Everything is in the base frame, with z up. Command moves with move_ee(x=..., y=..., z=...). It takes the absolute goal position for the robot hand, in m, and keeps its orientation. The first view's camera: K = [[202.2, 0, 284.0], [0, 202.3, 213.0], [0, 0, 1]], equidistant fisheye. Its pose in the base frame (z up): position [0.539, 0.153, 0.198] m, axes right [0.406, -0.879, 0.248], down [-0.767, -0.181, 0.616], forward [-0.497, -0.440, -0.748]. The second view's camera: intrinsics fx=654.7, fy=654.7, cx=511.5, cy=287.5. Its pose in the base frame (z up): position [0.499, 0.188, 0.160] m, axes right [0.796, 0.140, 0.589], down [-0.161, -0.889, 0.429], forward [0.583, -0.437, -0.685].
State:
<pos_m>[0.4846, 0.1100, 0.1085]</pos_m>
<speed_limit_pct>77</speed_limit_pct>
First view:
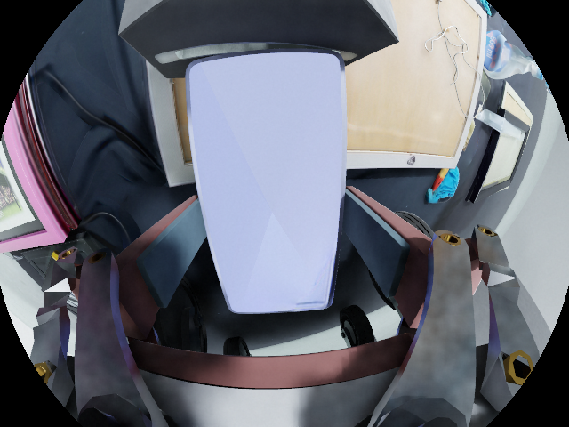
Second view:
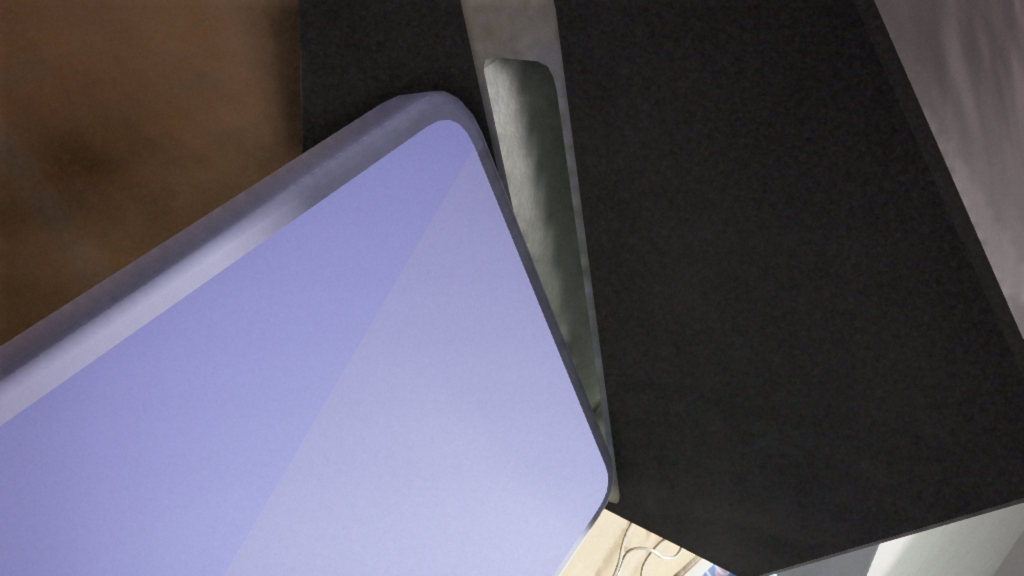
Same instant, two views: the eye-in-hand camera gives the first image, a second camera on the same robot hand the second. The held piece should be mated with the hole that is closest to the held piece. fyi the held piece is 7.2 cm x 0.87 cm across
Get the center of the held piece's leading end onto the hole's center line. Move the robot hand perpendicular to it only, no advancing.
move_ee(x=0.4851, y=0.1117, z=0.1121)
